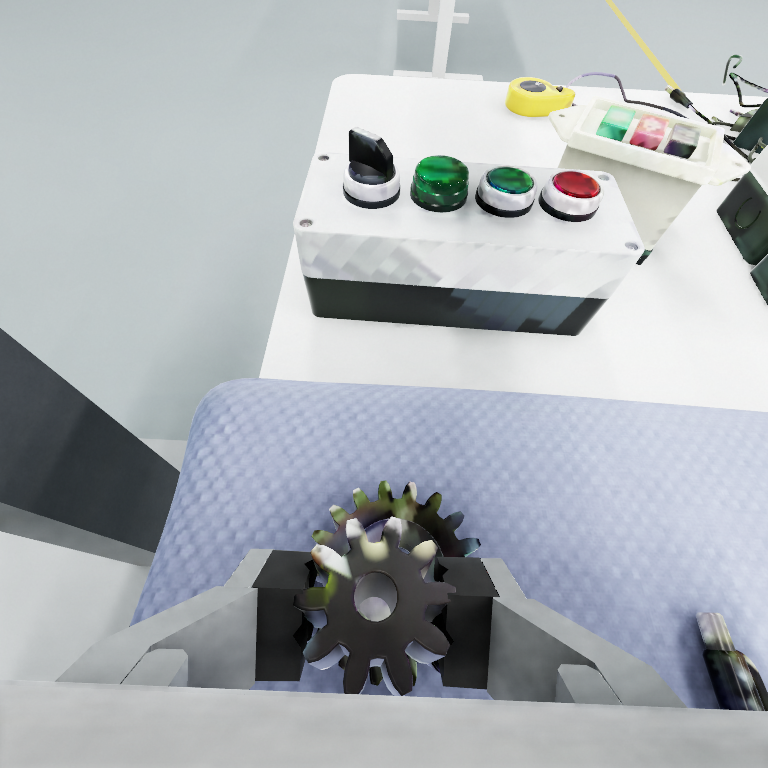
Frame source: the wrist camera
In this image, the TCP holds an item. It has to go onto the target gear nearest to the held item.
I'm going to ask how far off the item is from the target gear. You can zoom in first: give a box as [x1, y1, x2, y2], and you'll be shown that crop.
[160, 348, 580, 768]
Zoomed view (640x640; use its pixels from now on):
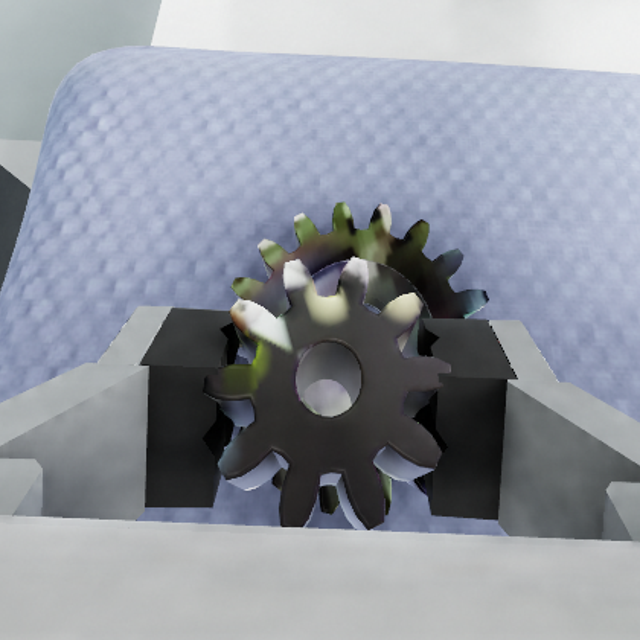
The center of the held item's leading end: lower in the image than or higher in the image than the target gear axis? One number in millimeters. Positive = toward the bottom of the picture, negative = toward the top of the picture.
10.7
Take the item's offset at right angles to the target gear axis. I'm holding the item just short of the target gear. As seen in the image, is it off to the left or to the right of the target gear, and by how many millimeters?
To the left, 5.9 mm
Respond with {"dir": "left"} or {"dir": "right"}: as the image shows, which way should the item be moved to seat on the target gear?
{"dir": "right"}
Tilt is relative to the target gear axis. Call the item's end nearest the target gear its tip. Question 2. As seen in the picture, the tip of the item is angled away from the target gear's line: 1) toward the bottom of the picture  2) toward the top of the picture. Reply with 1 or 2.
1
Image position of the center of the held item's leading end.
(325, 409)
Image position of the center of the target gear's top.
(359, 338)
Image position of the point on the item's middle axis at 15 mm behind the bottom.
(327, 391)
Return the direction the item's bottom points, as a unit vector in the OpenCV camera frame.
[-0.03, 0.62, 0.78]
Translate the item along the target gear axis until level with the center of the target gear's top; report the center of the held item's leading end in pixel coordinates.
(325, 409)
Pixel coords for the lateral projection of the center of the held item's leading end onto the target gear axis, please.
(362, 332)
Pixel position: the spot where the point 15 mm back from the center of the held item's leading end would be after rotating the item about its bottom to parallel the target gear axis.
(326, 407)
